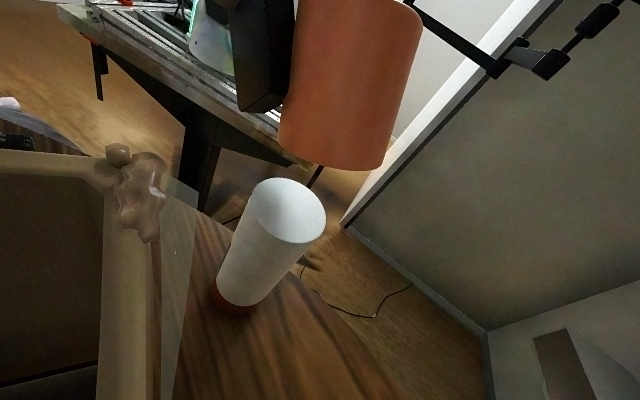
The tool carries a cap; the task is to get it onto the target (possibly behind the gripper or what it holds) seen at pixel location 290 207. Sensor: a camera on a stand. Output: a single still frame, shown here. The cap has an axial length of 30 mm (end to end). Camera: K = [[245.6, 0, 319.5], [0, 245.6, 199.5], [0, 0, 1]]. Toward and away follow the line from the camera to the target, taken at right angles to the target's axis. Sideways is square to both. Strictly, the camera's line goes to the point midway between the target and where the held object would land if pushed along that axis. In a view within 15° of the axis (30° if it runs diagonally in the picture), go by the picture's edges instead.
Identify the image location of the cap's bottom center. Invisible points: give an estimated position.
[330, 148]
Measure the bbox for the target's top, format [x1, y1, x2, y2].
[250, 177, 325, 243]
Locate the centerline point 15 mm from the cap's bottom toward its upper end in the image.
[345, 87]
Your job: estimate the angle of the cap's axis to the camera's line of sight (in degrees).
74
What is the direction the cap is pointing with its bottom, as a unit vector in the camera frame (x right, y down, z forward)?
[-0.22, 0.85, 0.47]
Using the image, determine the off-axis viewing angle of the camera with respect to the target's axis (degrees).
44
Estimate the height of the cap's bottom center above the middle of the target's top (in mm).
26.7
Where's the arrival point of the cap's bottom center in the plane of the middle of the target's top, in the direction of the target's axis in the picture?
[291, 208]
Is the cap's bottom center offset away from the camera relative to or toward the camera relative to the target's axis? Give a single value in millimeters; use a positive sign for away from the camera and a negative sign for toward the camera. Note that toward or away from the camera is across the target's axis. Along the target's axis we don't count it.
-0.2
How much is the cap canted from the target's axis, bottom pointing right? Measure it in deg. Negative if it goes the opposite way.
+19
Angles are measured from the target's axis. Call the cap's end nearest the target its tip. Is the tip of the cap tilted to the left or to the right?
The tip is tilted to the right.
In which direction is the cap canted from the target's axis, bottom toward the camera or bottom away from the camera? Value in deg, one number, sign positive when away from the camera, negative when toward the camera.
-13
